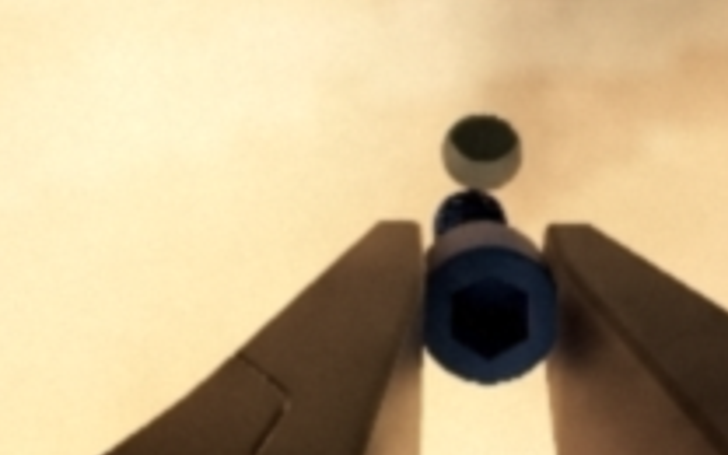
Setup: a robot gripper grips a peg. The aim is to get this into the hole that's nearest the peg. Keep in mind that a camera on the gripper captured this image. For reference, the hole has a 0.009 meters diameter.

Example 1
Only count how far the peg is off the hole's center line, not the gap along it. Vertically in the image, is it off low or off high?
Low

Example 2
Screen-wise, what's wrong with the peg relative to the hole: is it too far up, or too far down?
It's too far down on the screen.

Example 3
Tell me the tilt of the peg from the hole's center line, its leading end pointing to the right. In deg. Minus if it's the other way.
-5.0

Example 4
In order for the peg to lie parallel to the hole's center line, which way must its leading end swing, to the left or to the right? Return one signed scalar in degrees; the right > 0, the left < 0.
5.0

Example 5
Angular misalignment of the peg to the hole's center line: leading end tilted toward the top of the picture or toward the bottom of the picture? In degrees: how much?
down, 0.3°
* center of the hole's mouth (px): (482, 152)
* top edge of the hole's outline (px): (482, 113)
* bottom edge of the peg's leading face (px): (469, 260)
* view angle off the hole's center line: 13.1°

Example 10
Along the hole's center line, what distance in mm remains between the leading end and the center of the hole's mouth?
Can't tell exactly from nearly end-on: probably 2 to 16 mm. A side view would help.
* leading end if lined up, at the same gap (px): (480, 168)
